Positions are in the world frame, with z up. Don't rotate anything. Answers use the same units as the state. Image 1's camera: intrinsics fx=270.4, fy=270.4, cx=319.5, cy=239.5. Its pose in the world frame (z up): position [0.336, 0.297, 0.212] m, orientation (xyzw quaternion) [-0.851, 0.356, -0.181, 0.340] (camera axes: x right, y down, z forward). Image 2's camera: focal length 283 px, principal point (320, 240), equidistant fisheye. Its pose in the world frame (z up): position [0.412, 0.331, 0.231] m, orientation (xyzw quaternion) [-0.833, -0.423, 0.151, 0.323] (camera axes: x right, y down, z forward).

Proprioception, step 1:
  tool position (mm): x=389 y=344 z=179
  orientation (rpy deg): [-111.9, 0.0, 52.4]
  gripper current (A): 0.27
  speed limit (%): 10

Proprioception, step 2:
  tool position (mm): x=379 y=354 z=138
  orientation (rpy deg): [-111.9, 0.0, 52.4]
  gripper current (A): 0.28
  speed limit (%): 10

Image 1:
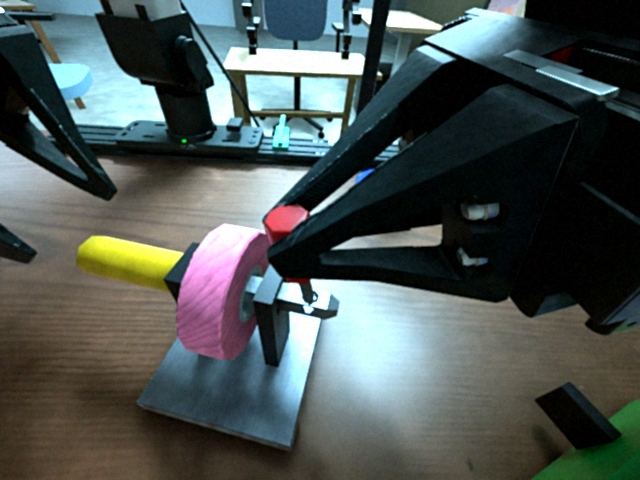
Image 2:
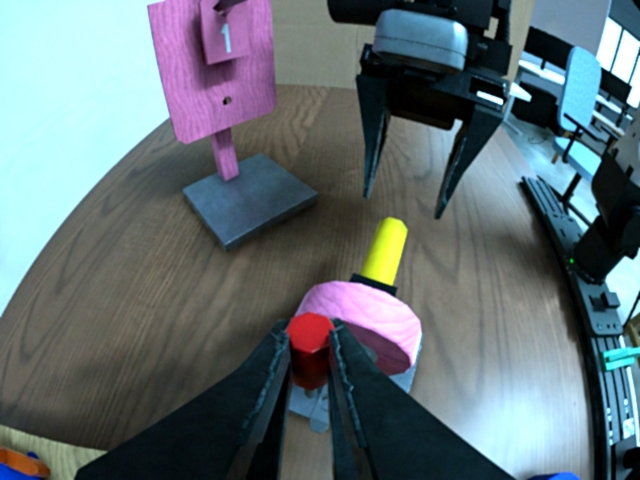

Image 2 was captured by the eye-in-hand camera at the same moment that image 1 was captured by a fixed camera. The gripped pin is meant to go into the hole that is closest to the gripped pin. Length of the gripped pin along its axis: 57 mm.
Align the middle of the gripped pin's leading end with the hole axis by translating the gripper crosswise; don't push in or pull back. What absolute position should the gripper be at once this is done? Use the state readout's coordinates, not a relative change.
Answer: x=385 y=360 z=138
